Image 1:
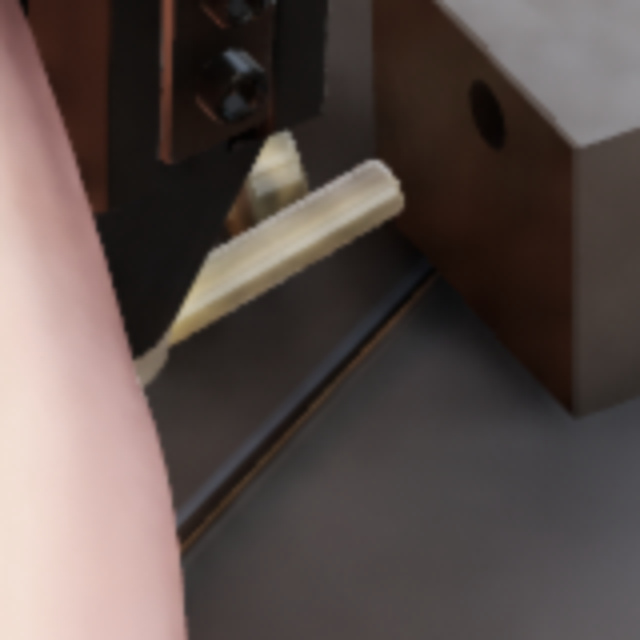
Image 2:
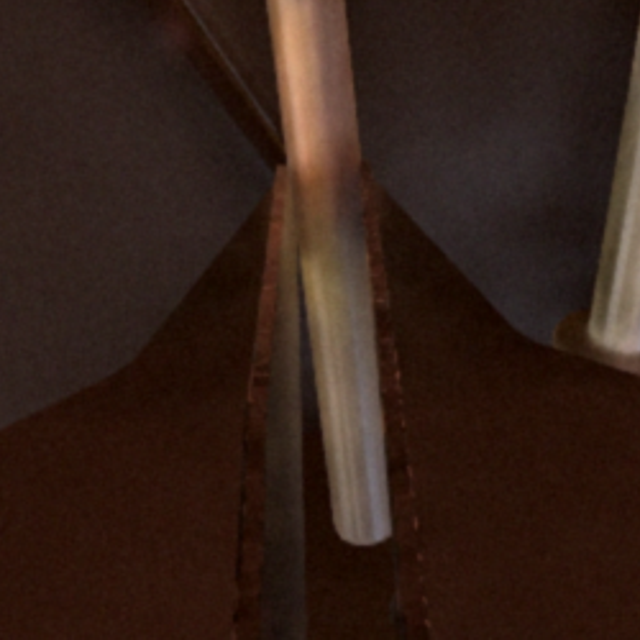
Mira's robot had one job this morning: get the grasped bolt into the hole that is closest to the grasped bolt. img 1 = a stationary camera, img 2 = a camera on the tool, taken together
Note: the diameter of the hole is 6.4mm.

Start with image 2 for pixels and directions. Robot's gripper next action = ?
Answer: Swing the grasped bolt's tail end 9° to the right and 6° toward the viewer, pivoting on its leading end. Move the grasped bolt 5 mm to the right and 3 mm away from the viewer. Then guide it straight in.
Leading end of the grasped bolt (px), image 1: (387, 184)
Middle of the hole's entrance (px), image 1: (487, 115)
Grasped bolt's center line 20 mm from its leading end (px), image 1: (190, 299)
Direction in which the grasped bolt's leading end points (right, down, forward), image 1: [0.80, -0.47, 0.38]
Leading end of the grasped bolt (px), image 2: (366, 525)
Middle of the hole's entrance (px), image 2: (425, 613)
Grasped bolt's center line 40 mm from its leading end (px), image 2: (309, 35)
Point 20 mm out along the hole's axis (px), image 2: (445, 436)
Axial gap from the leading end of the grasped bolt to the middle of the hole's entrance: 13 mm
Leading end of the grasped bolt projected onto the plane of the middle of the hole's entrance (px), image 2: (358, 636)
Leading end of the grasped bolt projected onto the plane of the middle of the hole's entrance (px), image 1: (522, 138)
